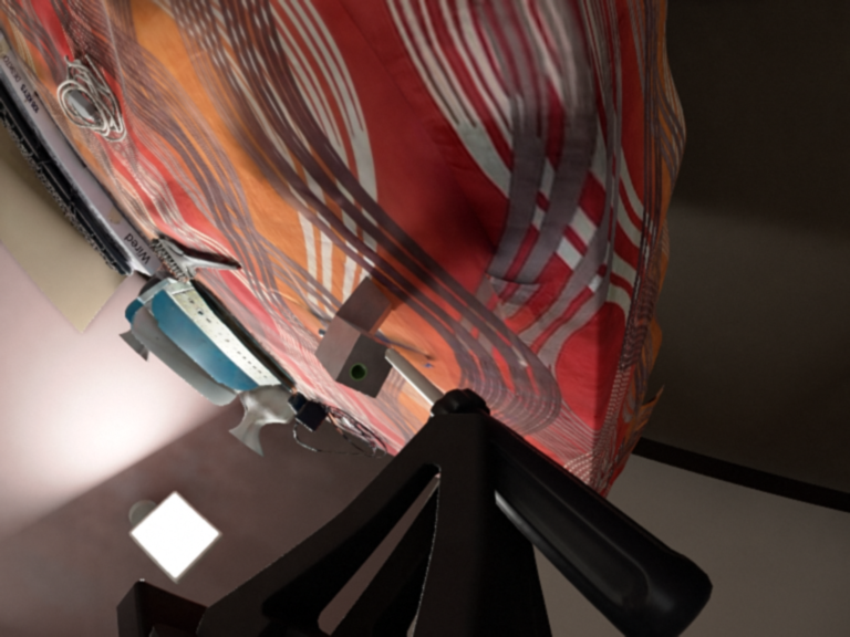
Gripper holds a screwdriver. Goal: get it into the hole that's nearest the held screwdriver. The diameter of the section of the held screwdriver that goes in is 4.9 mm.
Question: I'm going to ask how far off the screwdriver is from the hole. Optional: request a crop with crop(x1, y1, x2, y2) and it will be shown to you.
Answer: crop(320, 260, 440, 380)
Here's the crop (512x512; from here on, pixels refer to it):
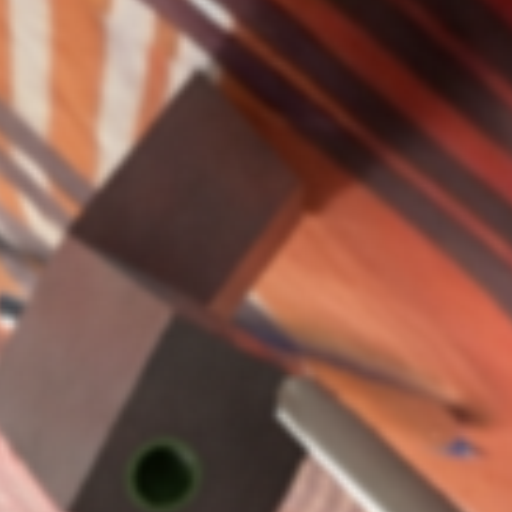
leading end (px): (286, 384)
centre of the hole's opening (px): (163, 476)
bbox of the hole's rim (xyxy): [133, 445, 193, 506]
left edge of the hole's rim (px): (132, 480)
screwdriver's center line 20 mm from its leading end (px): (390, 486)
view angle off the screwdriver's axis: 33 deg
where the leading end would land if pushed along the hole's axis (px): (236, 349)
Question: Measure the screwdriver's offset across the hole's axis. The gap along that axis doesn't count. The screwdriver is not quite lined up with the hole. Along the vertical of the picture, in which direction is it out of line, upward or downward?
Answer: Upward
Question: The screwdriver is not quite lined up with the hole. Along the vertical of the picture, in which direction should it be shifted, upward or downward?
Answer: Downward
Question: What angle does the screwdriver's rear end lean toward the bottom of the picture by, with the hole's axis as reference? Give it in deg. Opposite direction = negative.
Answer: 8
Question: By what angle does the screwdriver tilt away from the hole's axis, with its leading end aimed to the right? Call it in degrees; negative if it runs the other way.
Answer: -2
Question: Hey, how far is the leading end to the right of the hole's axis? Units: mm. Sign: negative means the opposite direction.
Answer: 7.6
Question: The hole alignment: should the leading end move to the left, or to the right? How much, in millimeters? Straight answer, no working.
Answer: left, 7.6 mm
